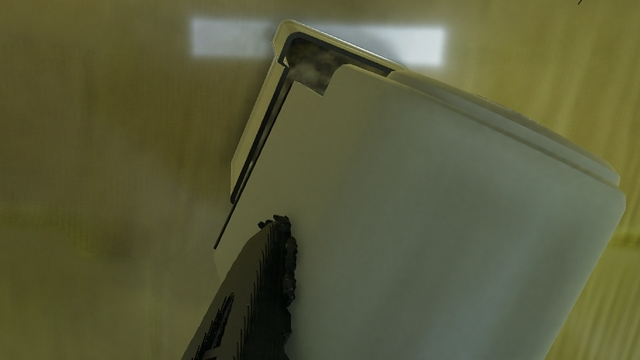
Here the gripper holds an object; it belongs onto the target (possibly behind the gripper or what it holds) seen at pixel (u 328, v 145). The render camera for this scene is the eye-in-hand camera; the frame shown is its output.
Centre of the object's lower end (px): [333, 198]
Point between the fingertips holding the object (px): [378, 263]
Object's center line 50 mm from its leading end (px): [408, 282]
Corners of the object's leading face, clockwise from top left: [291, 78], [444, 149], [369, 302], [211, 251]
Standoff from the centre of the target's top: 23 mm
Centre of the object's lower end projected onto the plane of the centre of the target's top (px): [322, 163]
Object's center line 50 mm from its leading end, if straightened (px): [370, 318]

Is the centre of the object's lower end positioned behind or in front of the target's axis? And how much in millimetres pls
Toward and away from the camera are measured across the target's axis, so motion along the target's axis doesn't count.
Behind, 5 mm

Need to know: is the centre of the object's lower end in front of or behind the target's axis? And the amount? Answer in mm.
Behind, 5 mm

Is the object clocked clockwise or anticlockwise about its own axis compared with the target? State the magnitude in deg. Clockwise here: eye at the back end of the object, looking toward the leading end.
Clockwise, 5 degrees

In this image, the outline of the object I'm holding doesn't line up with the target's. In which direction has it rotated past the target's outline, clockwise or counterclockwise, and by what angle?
Clockwise, 5°.

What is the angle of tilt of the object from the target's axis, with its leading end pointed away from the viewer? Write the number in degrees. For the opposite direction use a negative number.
5

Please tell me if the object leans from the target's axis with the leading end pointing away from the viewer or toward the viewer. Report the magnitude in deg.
Away, 5 degrees
